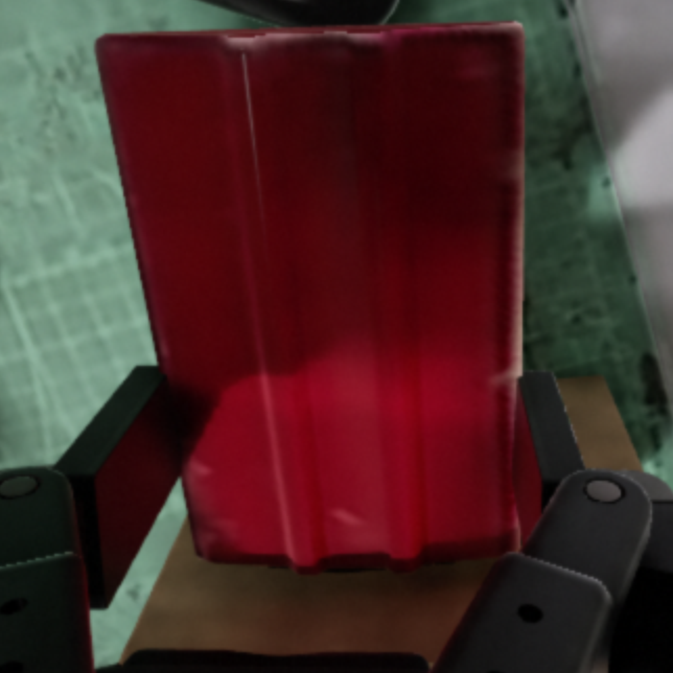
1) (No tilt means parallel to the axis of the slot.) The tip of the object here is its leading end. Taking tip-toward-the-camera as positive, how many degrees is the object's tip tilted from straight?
-12 degrees

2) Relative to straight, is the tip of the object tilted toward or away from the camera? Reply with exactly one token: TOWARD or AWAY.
AWAY

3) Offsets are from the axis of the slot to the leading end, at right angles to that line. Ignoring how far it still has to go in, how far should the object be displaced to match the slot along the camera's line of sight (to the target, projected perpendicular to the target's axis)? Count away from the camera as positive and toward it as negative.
+6.1 mm

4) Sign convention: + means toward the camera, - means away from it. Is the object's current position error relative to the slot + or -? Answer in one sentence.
The error is +.

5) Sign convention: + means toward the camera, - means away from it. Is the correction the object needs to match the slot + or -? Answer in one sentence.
The correction is -.

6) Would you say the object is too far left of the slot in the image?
Yes

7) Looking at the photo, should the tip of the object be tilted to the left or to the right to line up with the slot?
To the right.

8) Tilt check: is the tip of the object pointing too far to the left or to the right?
left
